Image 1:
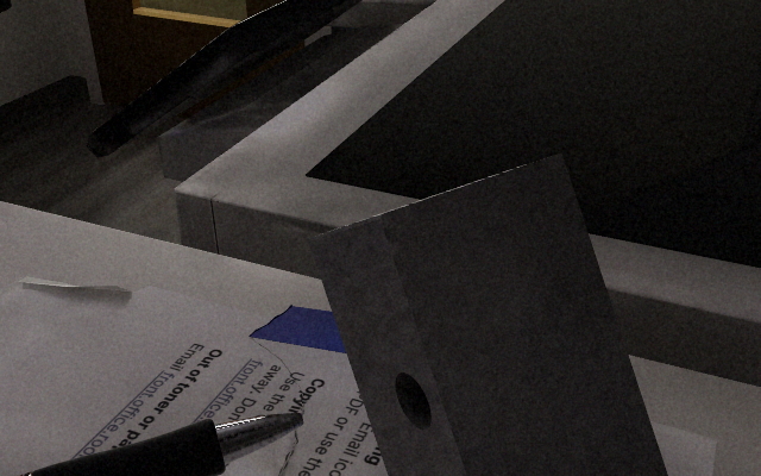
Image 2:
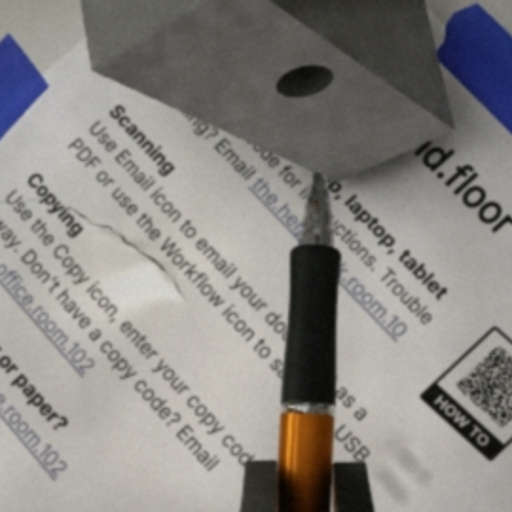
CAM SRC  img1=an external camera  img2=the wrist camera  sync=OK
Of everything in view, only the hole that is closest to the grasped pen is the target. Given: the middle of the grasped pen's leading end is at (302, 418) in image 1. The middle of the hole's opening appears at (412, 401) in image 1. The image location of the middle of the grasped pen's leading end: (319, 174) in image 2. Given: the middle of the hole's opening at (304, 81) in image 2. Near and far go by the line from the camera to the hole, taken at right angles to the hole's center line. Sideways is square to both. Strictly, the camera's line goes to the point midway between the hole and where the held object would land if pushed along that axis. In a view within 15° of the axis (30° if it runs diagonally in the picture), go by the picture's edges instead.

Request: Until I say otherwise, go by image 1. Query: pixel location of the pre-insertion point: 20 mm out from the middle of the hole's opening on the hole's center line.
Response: (340, 436)

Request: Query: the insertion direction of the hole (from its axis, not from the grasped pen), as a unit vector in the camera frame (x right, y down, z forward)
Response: [0.83, -0.30, 0.48]

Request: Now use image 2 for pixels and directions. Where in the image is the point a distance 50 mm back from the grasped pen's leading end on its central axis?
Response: (308, 390)

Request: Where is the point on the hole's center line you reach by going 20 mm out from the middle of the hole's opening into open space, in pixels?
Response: (320, 156)

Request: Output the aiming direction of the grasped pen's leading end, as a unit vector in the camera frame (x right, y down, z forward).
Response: [0.05, -0.99, 0.12]

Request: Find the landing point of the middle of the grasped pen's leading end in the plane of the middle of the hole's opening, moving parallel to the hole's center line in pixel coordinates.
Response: (297, 64)

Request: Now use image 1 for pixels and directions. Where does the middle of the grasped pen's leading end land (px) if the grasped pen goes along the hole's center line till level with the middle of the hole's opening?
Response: (408, 369)

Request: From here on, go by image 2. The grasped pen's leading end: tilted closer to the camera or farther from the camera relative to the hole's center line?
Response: closer

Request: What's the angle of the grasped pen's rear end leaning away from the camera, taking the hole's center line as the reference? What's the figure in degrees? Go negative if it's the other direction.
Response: 2.6

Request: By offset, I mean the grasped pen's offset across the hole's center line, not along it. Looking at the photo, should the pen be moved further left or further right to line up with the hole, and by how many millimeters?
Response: Further right, 1.0 mm

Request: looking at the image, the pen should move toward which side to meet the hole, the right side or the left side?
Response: the right side

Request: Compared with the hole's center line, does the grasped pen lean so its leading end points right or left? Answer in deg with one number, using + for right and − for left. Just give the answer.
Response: 14.0

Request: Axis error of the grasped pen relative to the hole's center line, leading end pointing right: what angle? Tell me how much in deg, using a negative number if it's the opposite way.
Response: 14.0

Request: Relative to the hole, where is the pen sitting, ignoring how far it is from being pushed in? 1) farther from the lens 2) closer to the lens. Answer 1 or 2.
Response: 2

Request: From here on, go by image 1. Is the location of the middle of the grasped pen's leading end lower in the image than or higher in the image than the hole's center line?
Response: higher

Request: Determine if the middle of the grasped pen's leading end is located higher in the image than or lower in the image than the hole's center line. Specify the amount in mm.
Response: higher, 7.0 mm
